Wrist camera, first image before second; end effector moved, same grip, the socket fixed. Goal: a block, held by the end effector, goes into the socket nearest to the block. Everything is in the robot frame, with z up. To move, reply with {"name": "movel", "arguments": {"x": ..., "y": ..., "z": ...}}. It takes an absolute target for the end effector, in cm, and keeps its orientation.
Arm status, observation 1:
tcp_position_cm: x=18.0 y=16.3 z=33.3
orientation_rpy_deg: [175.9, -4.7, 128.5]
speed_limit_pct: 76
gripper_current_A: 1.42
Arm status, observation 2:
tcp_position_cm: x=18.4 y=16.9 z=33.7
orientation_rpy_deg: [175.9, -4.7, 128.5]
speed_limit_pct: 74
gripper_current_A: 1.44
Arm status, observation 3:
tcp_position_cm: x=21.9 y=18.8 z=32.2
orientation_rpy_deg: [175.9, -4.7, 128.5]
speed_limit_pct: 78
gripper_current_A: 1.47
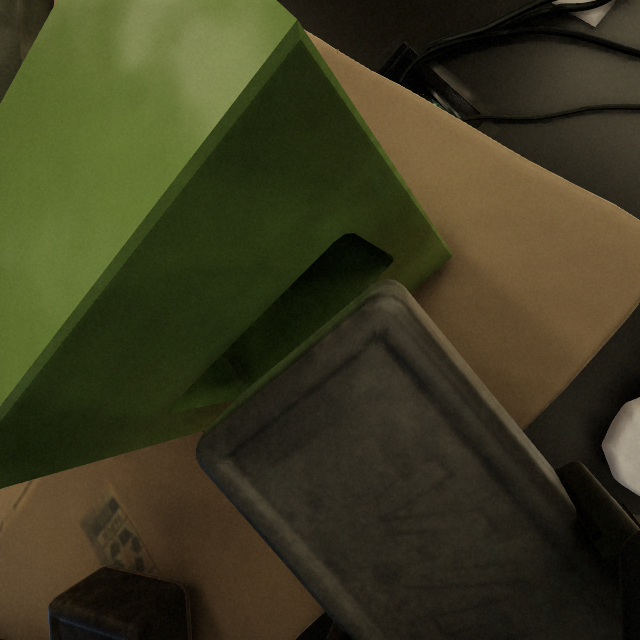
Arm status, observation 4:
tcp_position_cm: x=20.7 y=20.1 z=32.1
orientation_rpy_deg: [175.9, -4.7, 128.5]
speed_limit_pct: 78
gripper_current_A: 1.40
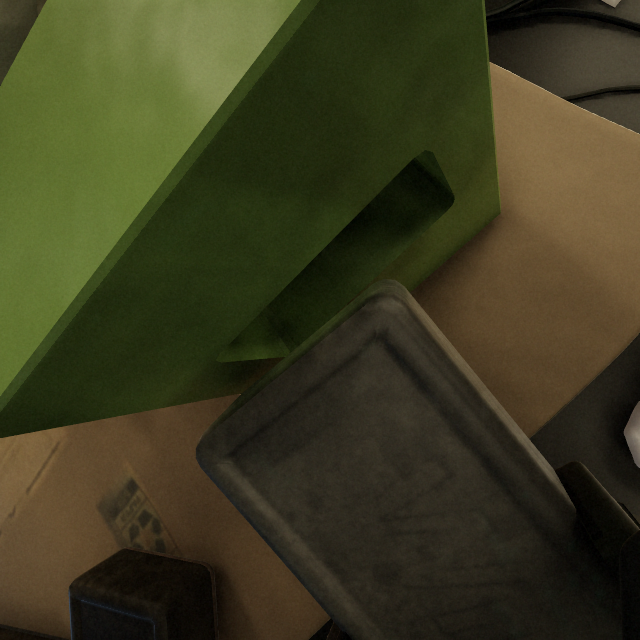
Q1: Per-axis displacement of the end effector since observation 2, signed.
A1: x=2.3 y=3.2 z=-1.6

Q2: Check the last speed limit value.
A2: 78%

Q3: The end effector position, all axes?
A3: x=20.7 y=20.1 z=32.1
